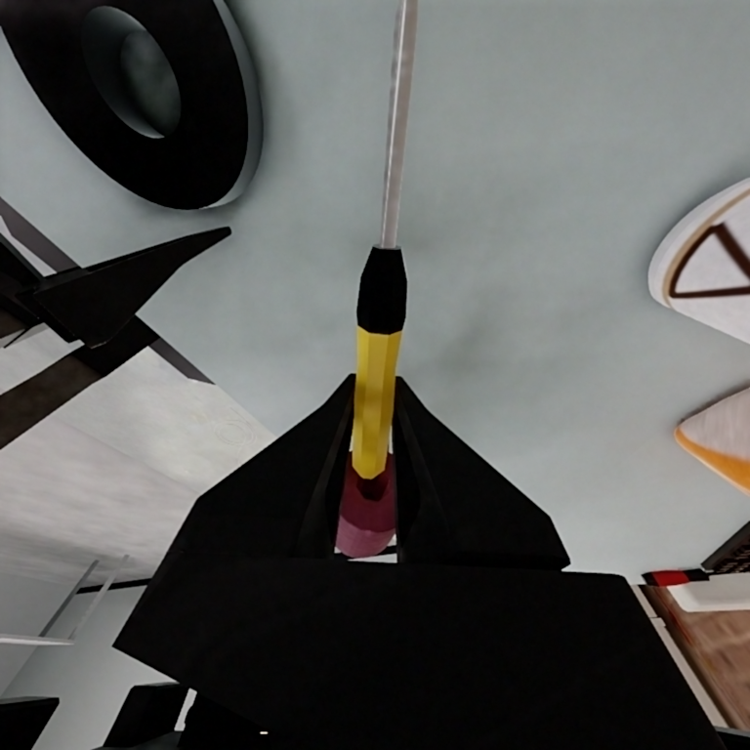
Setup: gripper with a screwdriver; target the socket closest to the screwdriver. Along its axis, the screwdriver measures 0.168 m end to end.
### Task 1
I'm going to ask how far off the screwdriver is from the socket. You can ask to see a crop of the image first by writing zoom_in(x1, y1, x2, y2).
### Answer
zoom_in(330, 360, 480, 510)
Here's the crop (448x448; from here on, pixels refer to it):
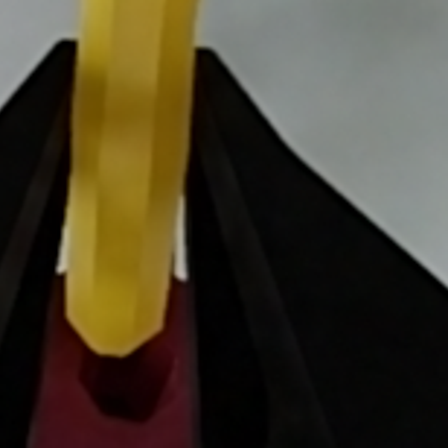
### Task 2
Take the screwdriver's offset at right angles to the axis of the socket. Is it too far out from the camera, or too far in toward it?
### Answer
Too far out from the camera, 6 mm.
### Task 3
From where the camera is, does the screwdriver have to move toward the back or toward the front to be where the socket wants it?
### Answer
front
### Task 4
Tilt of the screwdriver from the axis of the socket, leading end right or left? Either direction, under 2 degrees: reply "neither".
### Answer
right
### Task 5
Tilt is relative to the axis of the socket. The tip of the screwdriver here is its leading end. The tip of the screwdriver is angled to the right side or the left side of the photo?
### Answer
It is angled to the right side.
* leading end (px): (114, 328)
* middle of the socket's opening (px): (129, 369)
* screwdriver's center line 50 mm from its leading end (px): (128, 156)
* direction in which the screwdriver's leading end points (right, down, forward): [-0.06, 0.78, 0.62]
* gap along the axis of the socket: 0.002 m
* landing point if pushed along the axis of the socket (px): (112, 332)
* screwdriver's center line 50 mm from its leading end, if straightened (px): (171, 163)
